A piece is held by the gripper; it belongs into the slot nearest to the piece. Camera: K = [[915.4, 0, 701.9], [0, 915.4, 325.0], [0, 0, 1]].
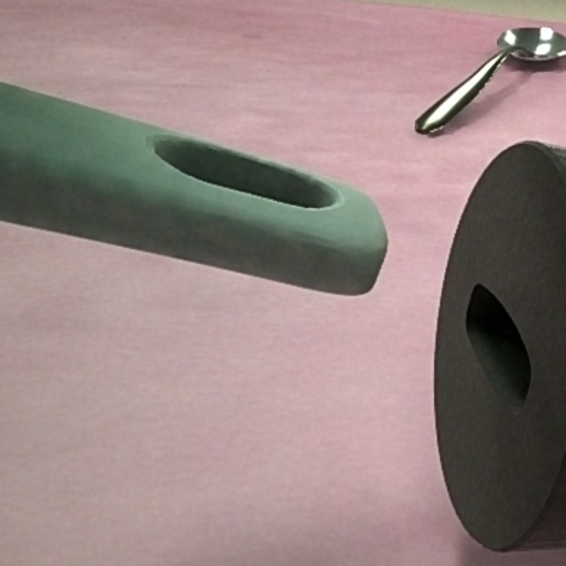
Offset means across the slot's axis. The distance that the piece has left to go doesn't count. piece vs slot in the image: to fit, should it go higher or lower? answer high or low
low

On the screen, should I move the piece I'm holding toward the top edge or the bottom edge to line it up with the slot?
bottom

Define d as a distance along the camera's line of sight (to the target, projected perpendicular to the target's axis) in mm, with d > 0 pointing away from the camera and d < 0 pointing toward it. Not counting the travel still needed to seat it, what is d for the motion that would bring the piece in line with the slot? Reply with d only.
-1

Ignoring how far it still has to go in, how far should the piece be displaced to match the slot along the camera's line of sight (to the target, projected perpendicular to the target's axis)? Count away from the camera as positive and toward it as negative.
-1 mm

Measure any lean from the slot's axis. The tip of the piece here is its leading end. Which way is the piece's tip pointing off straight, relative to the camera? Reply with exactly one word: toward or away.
away

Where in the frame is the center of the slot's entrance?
(495, 343)

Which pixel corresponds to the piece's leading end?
(375, 242)

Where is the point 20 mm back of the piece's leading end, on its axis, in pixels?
(173, 189)

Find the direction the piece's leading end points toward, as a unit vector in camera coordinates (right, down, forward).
[0.77, 0.21, 0.60]

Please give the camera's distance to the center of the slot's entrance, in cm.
11.1 cm

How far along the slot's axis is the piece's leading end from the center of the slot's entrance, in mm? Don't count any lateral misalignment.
15 mm

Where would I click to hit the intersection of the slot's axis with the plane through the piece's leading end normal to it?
(369, 334)

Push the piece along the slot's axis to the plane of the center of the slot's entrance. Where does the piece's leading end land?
(500, 257)
